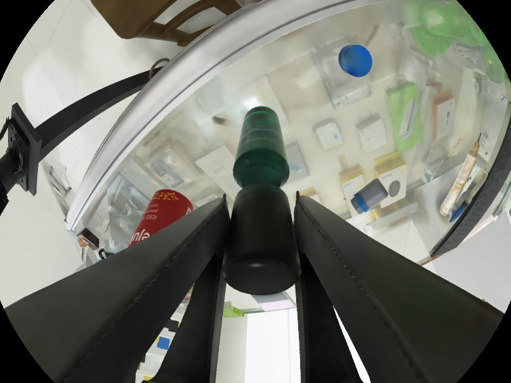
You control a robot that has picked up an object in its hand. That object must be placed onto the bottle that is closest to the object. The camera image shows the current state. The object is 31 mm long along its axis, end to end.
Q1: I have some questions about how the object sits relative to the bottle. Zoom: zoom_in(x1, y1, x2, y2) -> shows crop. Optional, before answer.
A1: zoom_in(140, 80, 410, 350)
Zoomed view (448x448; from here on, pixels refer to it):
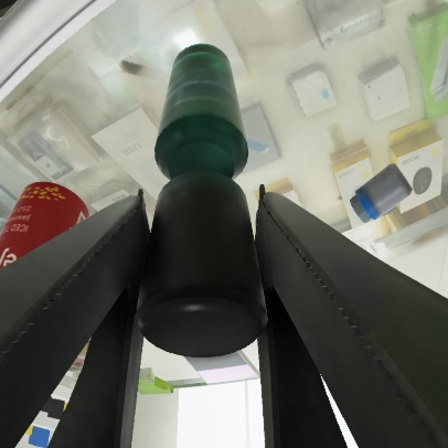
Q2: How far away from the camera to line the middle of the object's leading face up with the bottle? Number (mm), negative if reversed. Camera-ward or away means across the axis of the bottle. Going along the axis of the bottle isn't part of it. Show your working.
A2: Leading end at (201, 210), bottle at (201, 169)
Gap along the axis ≈ 20.5 mm
Pushed straight on, it lands at (202, 156)
Its miss has a component of 13.9 px closer to the camera
Scale that way ≈ 2.81 px/mm
Offset = 13.9 / 2.81 = 4.9 mm
Answer: 4.9
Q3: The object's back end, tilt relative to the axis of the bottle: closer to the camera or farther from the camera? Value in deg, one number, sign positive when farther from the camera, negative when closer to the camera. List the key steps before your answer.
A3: Leading end at (201, 210)
30 mm back along its center line: (201, 324)
If it were straight, that would be at (200, 336)
The difference has a component of 10.1 px closer to the camera
At about 2.19 px/mm, that's 10.1 / 2.19 = 4.6 mm
Its back end leans asin(4.6 / 30) = 9° that way, so its leading end points farther from the camera
Answer: -9
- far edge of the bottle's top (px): (201, 195)
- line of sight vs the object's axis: 38°
